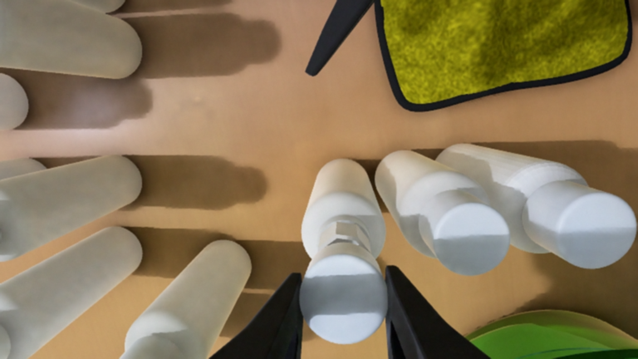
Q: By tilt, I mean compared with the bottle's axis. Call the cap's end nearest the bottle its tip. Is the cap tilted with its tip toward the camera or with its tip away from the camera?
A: It's tilted 13° with its tip away from the camera.
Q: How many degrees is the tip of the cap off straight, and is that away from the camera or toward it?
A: 13°, away from the camera
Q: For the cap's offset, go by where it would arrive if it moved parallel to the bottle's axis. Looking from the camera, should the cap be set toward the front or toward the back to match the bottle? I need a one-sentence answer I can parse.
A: It should be set toward the front.
